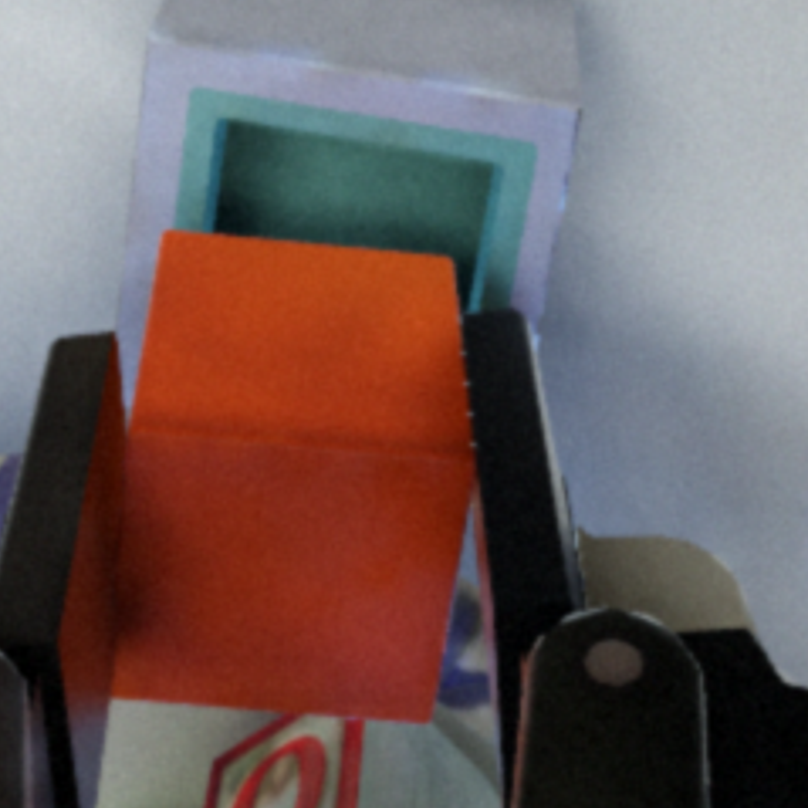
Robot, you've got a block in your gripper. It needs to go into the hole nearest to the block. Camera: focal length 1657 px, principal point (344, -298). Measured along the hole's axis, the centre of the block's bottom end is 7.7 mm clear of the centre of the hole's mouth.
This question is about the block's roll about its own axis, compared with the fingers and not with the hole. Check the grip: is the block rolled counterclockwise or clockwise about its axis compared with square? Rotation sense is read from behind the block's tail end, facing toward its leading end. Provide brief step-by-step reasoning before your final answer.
Across its leading end, its midline runs from (149, 346) to (434, 373)
Square in the fingers, that would run from (149, 368) to (435, 351)
So it's rolled about 10° clockwise
So: clockwise
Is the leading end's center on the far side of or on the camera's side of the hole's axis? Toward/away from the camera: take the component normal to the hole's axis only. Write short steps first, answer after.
Leading end at (292, 360), hole at (341, 264)
Gap along the axis ≈ 7.7 mm
Pushed straight in, it lands at (301, 314)
Its miss has a component of 57.3 px away from the camera
Scale that way ≈ 8.04 px/mm
Offset = 57.3 / 8.04 = 7.1 mm
So: far side
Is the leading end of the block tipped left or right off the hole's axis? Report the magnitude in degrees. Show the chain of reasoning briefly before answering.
Leading end at (292, 360)
20 mm back along its center line: (288, 503)
If it were straight, that would be at (266, 498)
The difference has a component of 22.8 px right
At about 10.8 px/mm, that's 22.8 / 10.8 = 2.1 mm
Its tail end leans asin(2.1 / 20) = 6° that way, so its leading end points left
So: 6° left
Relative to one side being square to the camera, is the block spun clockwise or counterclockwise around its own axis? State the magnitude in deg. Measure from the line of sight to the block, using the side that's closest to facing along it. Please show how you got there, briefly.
Across its leading end, its midline runs from (149, 346) to (434, 373)
Square to the camera, that would run from (148, 357) to (435, 362)
So it's rolled about 5° clockwise
So: 5° clockwise
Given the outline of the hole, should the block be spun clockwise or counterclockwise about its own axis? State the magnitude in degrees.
1° clockwise
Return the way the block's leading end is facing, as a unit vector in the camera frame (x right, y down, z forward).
[-0.01, -0.28, 0.96]
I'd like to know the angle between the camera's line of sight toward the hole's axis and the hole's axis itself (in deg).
34
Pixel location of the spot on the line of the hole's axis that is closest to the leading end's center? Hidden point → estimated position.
(334, 307)
